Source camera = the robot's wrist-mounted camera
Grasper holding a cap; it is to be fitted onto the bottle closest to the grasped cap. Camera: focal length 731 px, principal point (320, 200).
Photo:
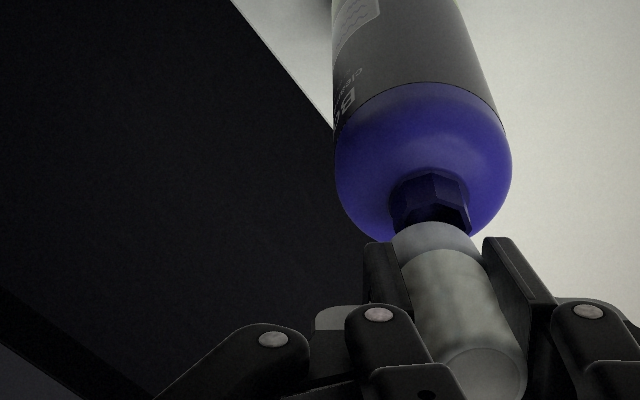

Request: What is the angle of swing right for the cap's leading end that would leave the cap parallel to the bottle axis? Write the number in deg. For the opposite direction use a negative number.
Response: 6

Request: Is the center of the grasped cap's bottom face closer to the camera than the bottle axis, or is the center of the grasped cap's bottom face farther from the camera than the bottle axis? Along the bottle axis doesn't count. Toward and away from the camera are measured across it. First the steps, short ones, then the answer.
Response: Leading end at (428, 268), bottle at (432, 228)
Gap along the axis ≈ 10.5 mm
Pushed straight on, it lands at (424, 240)
Its miss has a component of 10.4 px farther from the camera
Scale that way ≈ 3.0 px/mm
Offset = 10.4 / 3.0 = 3.5 mm
Answer: farther

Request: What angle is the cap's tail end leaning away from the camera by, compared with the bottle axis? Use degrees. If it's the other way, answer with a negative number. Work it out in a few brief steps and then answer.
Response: If it were straight, the cap would be seen about 43° from end-on
It's seen about 26° from end-on
Its tail end leans 43 - 26 = 17° closer to the camera, so its leading end points farther from the camera
Answer: -17

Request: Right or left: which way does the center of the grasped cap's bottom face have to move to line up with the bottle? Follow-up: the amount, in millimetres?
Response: 2.7 mm right
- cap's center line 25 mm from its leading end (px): (449, 316)
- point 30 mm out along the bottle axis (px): (448, 314)
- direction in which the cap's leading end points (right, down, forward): [-0.03, -0.32, 0.95]
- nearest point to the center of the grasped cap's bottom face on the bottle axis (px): (438, 256)
